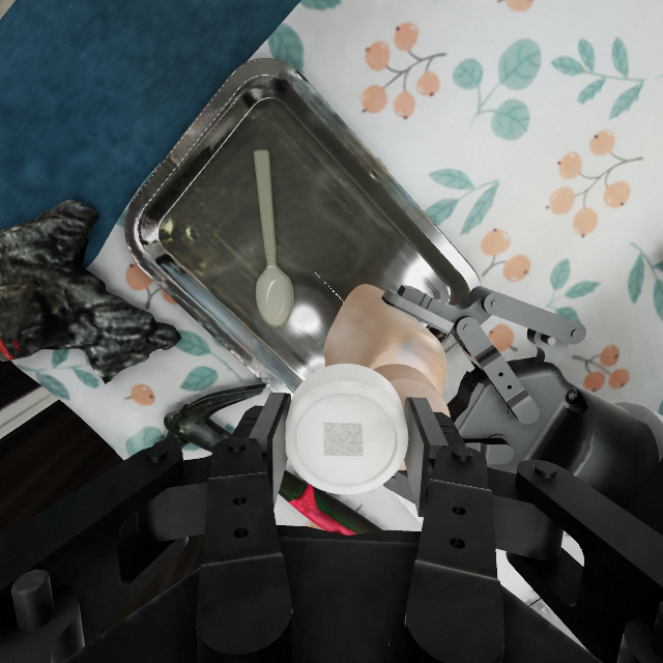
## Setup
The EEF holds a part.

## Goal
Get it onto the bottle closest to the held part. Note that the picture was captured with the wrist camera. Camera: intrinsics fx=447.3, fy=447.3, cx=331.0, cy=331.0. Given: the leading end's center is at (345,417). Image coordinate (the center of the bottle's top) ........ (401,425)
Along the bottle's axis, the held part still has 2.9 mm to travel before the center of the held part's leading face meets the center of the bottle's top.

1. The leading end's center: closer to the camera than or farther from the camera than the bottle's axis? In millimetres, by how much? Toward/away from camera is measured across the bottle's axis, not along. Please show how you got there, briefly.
Leading end at (345,417), bottle at (401,425)
Gap along the axis ≈ 2.9 mm
Pushed straight on, it lands at (345,414)
Its miss has a component of 26.8 px closer to the camera
Scale that way ≈ 2.49 px/mm
Offset = 26.8 / 2.49 = 10.8 mm
Answer: Closer, 10.8 mm
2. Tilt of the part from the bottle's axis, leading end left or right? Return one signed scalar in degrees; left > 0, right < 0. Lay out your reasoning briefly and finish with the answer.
Leading end at (345,417)
10 mm back along its center line: (345,430)
If it were straight, that would be at (347,429)
The difference has a component of 2.1 px left
At about 2.93 px/mm, that's 2.1 / 2.93 = 0.7 mm
Its rear end leans asin(0.7 / 10) = 4° that way, so its leading end points right
Answer: -4
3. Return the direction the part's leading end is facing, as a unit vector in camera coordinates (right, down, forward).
[0.03, -0.25, 0.97]
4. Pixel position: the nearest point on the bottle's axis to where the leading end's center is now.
(403,429)
